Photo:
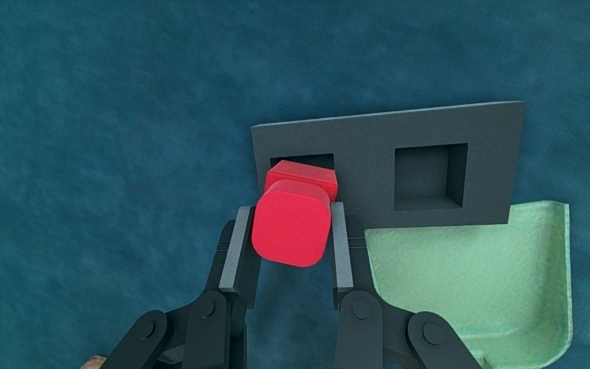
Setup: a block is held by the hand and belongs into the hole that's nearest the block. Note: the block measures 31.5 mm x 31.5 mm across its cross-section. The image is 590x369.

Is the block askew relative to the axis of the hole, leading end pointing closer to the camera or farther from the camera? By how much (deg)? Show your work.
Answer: Leading end at [302, 190]
50 mm back along its center line: [292, 222]
If it were straight, that would be at [292, 230]
The difference has a component of 7.2 px closer to the camera
At about 2.26 px/mm, that's 7.2 / 2.26 = 3.2 mm
Its rear end leans asin(3.2 / 50) = 4° that way, so its leading end points farther from the camera
Answer: farther, 4 degrees
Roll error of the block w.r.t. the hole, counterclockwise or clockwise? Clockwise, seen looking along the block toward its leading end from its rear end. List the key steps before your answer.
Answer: Across its leading end, its midline runs from [276, 185] to [329, 196]
Matched to the hole, that would run from [276, 192] to [329, 189]
So it's rolled about 15° clockwise
Answer: clockwise
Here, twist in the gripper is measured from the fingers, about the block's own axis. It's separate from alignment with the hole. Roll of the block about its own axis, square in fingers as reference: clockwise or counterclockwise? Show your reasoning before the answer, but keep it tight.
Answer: Across its leading end, its midline runs from [276, 185] to [329, 196]
Square in the fingers, that would run from [276, 192] to [329, 189]
So it's rolled about 15° clockwise
Answer: clockwise
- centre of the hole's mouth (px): [303, 186]
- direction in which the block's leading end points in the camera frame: [0.11, -0.23, 0.97]
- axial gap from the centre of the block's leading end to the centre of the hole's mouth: 4.0 mm
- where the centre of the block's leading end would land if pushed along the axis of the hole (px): [303, 188]
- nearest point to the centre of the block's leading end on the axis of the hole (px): [303, 188]
